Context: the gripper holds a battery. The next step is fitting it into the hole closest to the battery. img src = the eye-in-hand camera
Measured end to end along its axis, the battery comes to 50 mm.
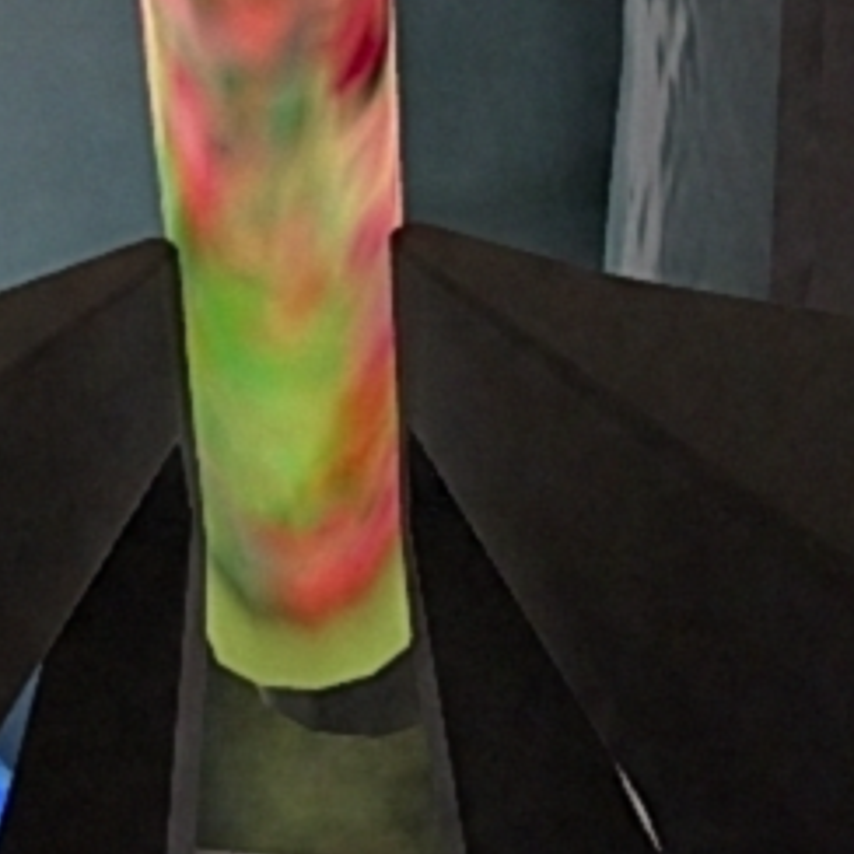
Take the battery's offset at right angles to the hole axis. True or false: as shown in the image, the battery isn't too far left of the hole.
False
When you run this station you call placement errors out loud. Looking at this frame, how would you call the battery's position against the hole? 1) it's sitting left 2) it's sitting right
1
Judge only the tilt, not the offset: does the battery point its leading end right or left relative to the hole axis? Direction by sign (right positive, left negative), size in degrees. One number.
0
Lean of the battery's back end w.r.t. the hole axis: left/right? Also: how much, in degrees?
0°
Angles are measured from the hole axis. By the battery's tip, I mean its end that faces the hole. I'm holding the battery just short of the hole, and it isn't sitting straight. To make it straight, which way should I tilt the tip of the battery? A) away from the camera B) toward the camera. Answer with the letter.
A
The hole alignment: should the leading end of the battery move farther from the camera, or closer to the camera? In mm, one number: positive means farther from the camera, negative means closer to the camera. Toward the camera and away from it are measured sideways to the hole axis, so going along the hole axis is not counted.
2
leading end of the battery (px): (313,633)
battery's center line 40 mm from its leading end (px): (270,39)
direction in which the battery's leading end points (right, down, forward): [0.04, 0.94, 0.35]
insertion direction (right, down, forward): [0.03, 0.92, 0.40]
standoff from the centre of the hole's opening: 3 mm
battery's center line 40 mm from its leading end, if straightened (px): (270,47)
